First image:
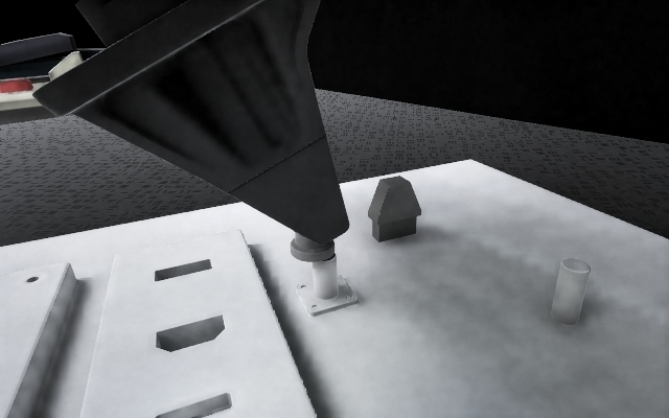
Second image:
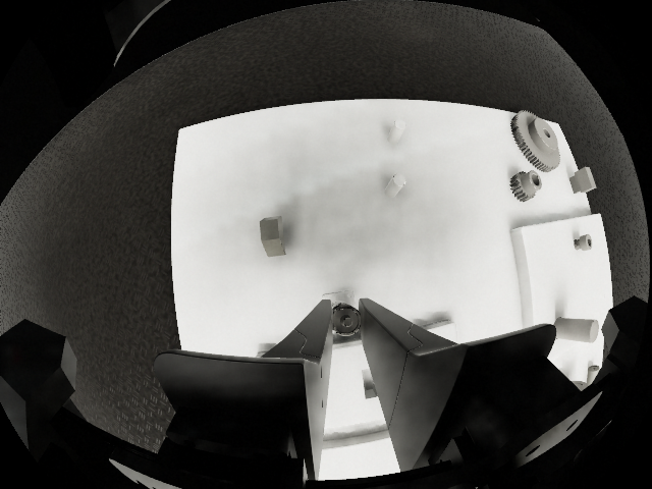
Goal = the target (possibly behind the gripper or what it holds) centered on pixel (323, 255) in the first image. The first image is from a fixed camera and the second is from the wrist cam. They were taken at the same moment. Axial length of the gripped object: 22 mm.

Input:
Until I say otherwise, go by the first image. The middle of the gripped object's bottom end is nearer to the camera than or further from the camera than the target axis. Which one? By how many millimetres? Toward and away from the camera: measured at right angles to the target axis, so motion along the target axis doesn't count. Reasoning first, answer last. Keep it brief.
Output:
Leading end at (312, 251), target at (323, 255)
Gap along the axis ≈ 2.1 mm
Pushed straight on, it lands at (313, 257)
Its miss has a component of 1.1 px nearer to the camera
Scale that way ≈ 1.54 px/mm
Offset = 1.1 / 1.54 = 0.7 mm
So: nearer, 0.7 mm
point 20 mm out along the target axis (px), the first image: (319, 200)
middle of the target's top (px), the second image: (342, 310)
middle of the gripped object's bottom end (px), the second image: (343, 318)
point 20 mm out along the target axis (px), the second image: (347, 315)
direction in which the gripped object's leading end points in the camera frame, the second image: [-0.02, 0.23, 0.97]
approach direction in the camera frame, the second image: [-0.03, 0.17, 0.99]
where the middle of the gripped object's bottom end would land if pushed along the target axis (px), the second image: (342, 318)

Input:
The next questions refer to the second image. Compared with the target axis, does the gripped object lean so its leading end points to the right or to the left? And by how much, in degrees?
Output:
right, 1 deg
